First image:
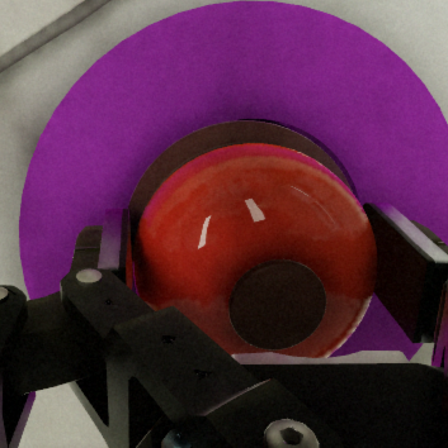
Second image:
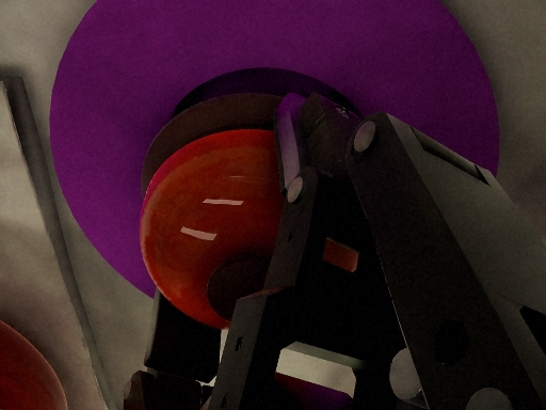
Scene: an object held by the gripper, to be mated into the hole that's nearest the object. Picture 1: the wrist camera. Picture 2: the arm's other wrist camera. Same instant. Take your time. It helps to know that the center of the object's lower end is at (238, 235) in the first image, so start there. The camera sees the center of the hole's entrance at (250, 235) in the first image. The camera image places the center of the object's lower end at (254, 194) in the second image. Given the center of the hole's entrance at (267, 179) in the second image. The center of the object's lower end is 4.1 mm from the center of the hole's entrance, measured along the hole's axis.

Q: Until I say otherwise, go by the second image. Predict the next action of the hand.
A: Tilt the object's tail end 5° to the left and 4° nearer to the camera, pivoting on its leading end. Shift the object 2.8 mm to the right and 4.0 mm nearer to the camera. Then guide it straight in.
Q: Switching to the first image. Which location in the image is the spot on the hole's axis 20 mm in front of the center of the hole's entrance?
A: (269, 254)
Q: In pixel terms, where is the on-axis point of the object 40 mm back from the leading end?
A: (272, 297)
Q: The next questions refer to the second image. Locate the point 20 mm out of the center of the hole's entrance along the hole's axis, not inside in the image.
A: (260, 212)
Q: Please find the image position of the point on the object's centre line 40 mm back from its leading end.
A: (247, 285)
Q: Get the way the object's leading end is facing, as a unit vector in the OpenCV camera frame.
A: [0.02, -0.60, 0.80]
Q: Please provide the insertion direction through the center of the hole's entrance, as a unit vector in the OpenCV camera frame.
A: [0.09, -0.52, 0.85]
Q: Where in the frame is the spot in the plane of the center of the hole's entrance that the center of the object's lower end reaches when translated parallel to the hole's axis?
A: (256, 187)
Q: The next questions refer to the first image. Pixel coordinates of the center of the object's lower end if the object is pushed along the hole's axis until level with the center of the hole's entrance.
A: (235, 232)
